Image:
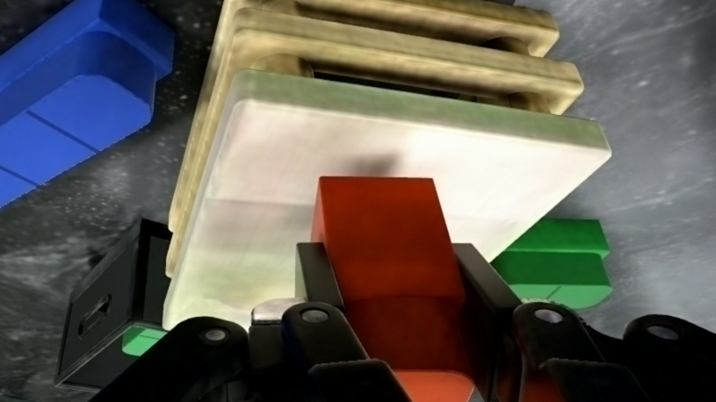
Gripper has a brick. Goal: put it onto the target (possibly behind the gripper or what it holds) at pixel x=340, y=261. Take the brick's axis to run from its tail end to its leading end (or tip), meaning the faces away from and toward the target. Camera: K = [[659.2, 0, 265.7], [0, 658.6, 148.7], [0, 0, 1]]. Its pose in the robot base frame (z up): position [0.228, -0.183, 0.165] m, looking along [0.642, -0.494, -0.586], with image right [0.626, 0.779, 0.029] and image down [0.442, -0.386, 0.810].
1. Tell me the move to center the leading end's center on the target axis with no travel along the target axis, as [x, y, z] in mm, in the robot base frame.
[6.6, -4.3, 0.0]
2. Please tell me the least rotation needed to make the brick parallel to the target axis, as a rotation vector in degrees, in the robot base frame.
[7, 9, 0]
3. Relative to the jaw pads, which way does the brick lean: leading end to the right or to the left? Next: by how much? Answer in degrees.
left, 1°
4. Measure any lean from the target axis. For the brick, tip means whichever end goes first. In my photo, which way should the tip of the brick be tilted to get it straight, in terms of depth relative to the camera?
Toward the camera
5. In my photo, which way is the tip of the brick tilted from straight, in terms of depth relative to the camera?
Away from the camera
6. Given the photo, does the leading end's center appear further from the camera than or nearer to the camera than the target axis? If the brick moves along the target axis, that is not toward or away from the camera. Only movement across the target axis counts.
nearer
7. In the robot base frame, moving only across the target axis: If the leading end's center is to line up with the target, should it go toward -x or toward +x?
+x
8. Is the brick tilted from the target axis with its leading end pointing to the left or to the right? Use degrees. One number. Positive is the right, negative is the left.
-1
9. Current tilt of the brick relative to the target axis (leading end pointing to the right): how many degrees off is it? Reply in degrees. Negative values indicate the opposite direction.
-1
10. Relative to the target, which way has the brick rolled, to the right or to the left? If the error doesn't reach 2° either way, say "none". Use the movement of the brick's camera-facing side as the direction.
left
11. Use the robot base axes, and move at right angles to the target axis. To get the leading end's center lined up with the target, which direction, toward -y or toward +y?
-y
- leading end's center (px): (346, 310)
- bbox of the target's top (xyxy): [159, 99, 620, 345]
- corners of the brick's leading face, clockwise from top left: (319, 175), (433, 177), (365, 400), (287, 400)
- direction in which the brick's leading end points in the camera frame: [-0.02, -0.68, 0.73]
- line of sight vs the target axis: 64°
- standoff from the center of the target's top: 21.7 mm
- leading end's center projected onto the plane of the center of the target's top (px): (340, 251)
